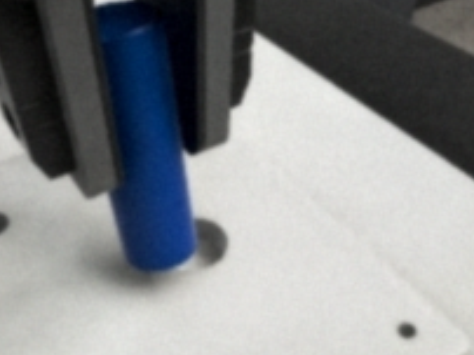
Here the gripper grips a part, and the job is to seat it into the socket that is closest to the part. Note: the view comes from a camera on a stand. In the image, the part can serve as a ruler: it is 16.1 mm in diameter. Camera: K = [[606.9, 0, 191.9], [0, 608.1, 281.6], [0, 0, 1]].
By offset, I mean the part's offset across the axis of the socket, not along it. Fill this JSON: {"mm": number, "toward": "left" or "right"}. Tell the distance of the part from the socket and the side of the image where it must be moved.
{"mm": 7, "toward": "right"}
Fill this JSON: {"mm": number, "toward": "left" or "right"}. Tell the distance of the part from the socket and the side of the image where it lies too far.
{"mm": 7, "toward": "left"}
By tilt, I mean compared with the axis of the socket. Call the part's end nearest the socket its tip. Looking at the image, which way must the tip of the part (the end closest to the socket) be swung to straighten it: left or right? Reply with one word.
left
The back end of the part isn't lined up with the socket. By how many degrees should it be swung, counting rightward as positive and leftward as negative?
+4°
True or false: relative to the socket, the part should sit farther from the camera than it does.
True
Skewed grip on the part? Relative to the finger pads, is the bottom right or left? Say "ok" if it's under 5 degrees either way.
ok
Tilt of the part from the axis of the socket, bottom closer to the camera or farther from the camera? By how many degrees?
closer, 5 degrees
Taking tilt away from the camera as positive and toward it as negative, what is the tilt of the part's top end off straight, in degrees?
+5°
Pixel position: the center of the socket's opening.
(190, 242)
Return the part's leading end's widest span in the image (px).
74 px
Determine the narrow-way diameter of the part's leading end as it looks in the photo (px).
47 px
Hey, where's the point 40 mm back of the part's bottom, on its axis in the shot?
(123, 72)
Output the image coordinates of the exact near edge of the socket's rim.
(193, 269)
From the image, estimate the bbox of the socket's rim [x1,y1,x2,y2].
[153, 217, 227, 269]
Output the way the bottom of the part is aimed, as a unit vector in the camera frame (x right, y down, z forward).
[0.12, 0.72, 0.69]
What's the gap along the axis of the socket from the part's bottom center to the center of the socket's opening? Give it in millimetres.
6 mm
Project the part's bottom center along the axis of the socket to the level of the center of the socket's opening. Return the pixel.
(162, 265)
